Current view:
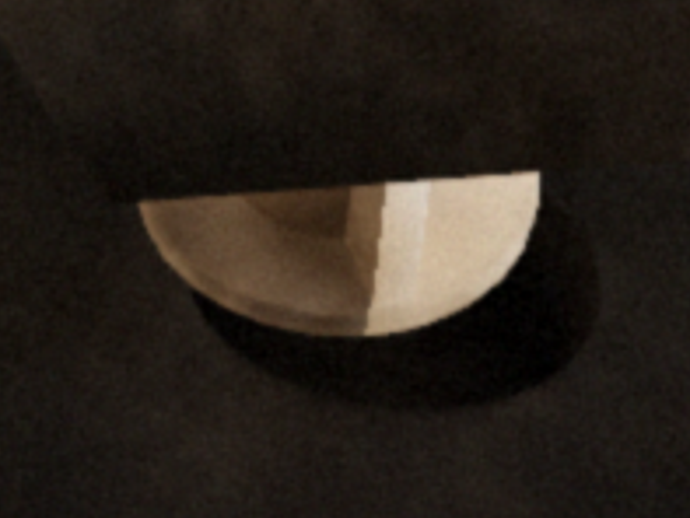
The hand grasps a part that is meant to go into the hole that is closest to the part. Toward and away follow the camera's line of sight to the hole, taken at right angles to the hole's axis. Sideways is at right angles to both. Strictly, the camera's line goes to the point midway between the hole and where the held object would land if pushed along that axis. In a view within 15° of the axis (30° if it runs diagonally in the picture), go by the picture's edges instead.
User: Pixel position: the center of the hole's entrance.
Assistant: (385, 263)
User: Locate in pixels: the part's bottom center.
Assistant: (328, 185)
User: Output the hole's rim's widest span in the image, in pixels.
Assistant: 419 px
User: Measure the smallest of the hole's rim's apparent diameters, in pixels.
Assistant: 266 px
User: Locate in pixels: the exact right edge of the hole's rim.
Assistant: (602, 288)
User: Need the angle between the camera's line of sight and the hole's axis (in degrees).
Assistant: 46°
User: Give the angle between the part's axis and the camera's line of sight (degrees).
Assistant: 40°
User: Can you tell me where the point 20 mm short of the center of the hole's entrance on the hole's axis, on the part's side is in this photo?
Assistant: (420, 6)
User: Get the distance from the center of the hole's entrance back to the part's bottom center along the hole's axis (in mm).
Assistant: 4.1 mm
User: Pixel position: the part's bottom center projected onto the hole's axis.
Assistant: (391, 216)
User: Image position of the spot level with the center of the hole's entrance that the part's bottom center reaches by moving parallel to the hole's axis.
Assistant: (323, 231)
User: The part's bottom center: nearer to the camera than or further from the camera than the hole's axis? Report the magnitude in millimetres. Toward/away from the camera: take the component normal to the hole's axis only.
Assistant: Further, 2.3 mm
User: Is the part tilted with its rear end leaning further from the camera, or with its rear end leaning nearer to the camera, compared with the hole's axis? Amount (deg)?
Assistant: Nearer, 9°
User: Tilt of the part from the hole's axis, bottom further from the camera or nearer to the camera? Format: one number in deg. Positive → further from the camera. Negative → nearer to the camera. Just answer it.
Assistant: 9
